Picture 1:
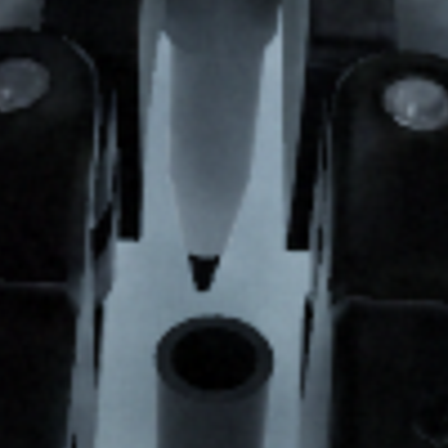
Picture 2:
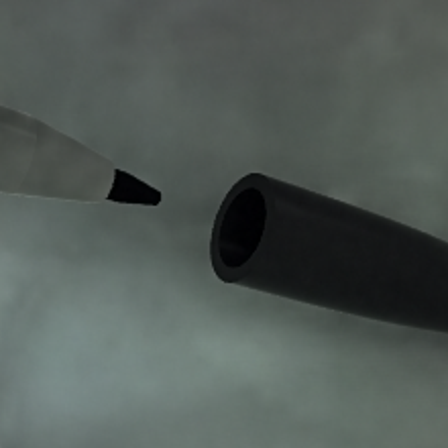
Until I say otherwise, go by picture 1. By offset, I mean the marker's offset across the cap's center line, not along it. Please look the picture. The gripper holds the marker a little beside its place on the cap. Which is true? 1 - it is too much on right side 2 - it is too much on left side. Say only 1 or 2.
2
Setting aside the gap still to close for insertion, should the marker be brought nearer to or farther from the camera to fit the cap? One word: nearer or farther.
farther
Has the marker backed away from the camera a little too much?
No
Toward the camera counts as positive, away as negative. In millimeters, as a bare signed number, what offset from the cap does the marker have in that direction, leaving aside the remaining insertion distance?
1.6
